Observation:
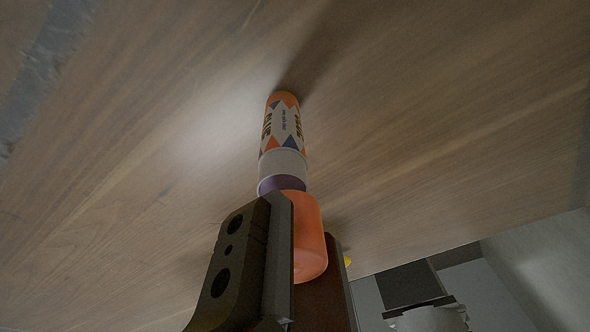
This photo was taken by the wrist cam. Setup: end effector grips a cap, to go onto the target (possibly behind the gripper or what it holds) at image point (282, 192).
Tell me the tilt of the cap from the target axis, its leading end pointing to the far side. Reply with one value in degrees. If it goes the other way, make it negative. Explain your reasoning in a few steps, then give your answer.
Leading end at (288, 211)
10 mm back along its center line: (289, 231)
If it were straight, that would be at (289, 231)
The difference has a component of 0.5 px to the near side
At about 1.44 px/mm, that's 0.5 / 1.44 = 0.3 mm
Its rear end leans asin(0.3 / 10) = 2° that way, so its leading end points to the far side
Final answer: 2
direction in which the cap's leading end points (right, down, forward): [-0.05, -0.61, 0.79]
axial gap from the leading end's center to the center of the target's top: 11.4 mm
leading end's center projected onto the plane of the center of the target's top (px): (288, 192)
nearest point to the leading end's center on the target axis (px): (282, 211)
